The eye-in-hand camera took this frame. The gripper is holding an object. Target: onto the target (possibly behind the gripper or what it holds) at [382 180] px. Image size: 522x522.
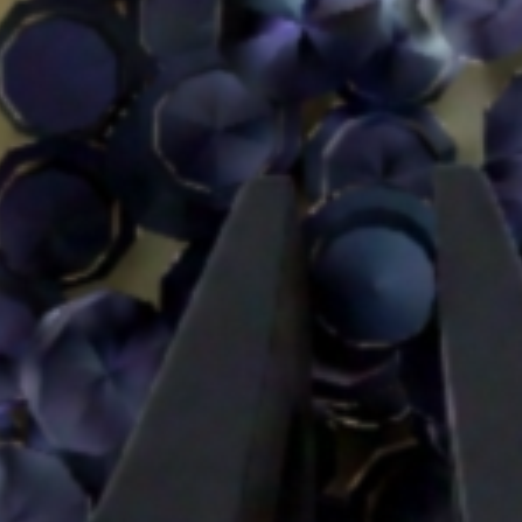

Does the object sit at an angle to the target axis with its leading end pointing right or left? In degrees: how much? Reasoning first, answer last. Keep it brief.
Leading end at (375, 264)
10 mm back along its center line: (373, 310)
If it were straight, that would be at (380, 303)
The difference has a component of 7.7 px left
At about 14.1 px/mm, that's 7.7 / 14.1 = 0.5 mm
Its tail end leans asin(0.5 / 10) = 3° that way, so its leading end points right
=> right, 3°
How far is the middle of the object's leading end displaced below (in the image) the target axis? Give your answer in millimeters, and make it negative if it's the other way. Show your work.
Leading end at (375, 264), target at (382, 180)
Gap along the axis ≈ 7.8 mm
Pushed straight on, it lands at (371, 237)
Its miss has a component of 56.6 px down in the image
Scale that way ≈ 12.04 px/mm
Offset = 56.6 / 12.04 = 4.7 mm
=> +4.7
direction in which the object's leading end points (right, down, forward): [-0.05, -0.22, 0.97]
